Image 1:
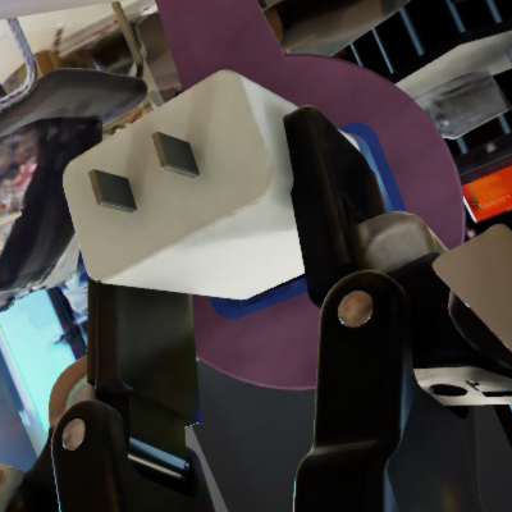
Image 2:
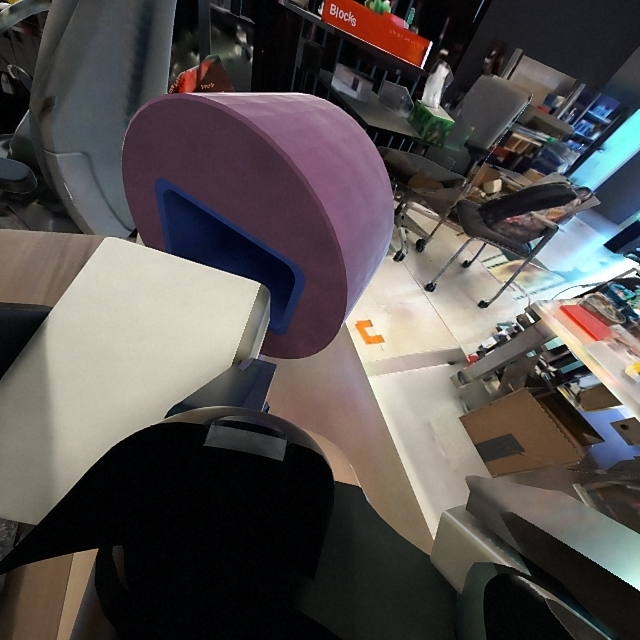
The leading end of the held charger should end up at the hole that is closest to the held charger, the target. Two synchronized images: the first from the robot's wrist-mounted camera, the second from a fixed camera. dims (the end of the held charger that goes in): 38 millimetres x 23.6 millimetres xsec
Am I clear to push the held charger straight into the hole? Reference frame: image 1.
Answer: No. Swing the held charger's rear end 24° to the right and 8° toward the bottom of the picture, pivoting on its leading end. Then slide it straight in.
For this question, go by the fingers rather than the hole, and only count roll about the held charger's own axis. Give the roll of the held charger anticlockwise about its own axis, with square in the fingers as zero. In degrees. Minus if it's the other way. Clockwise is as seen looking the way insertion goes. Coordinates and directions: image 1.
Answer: 0
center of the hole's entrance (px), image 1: (293, 222)
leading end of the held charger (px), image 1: (292, 220)
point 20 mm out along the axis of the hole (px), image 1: (290, 222)
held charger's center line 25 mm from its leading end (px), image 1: (232, 201)
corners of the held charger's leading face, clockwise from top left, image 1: (203, 208), (352, 128), (394, 233), (235, 307)
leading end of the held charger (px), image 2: (200, 284)
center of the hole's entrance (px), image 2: (226, 267)
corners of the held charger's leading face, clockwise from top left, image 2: (96, 230), (272, 282), (270, 320), (146, 286)
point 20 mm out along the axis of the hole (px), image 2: (165, 307)
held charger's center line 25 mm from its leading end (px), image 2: (153, 379)
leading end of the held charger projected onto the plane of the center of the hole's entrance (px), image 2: (225, 267)
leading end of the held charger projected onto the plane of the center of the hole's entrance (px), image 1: (294, 220)
